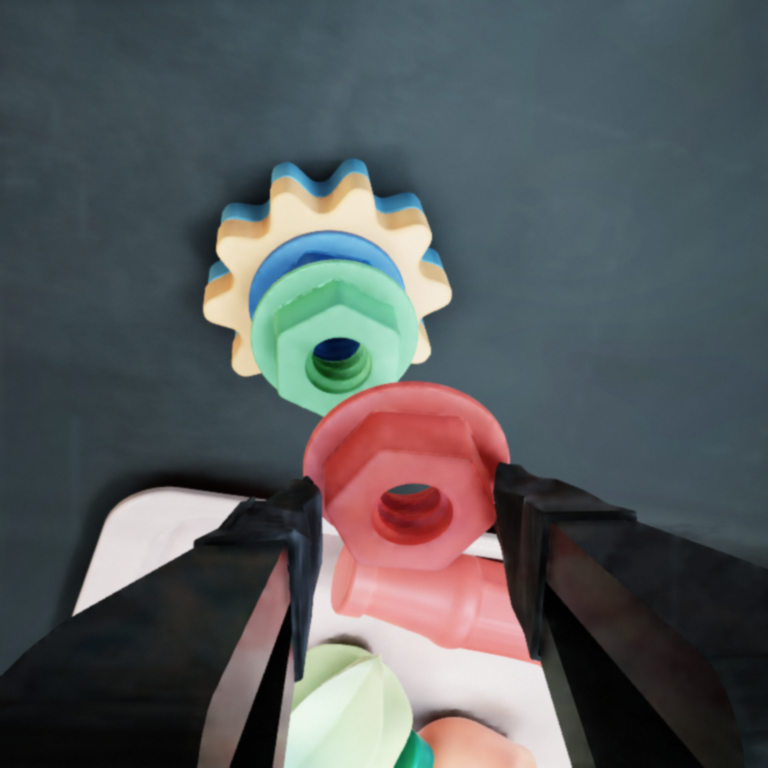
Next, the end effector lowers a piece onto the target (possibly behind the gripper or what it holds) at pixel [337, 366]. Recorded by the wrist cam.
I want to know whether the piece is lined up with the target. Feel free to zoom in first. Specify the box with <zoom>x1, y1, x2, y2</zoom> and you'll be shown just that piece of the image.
<zoom>180, 220, 540, 580</zoom>
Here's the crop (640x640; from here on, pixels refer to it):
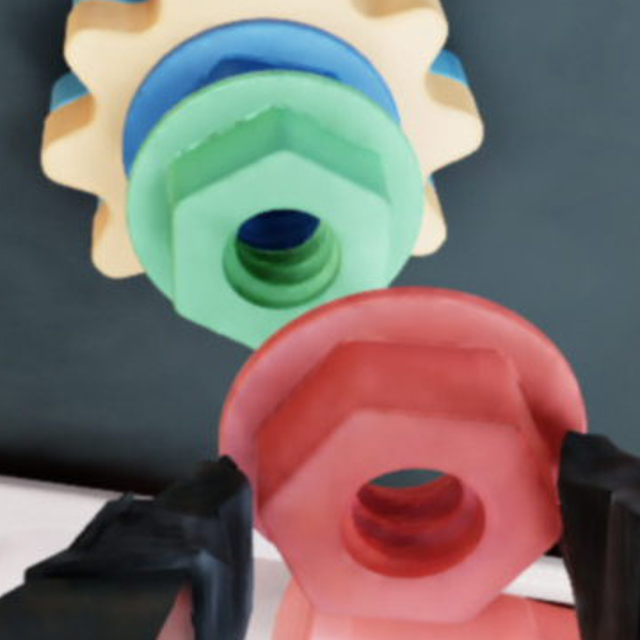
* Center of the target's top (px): [280, 260]
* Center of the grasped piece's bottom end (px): [401, 434]
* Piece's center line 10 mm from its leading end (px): [410, 505]
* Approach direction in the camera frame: [-0.10, -0.55, 0.83]
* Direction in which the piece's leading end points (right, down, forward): [-0.05, -0.56, 0.83]
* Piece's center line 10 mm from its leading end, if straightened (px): [415, 504]
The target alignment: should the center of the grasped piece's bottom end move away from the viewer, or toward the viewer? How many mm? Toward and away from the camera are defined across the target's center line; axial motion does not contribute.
Toward, 1.6 mm
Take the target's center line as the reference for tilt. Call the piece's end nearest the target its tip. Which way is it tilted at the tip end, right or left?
right
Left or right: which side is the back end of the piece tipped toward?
Left
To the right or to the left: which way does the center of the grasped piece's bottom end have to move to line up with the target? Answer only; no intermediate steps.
Left
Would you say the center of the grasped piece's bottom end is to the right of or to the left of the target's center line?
Right
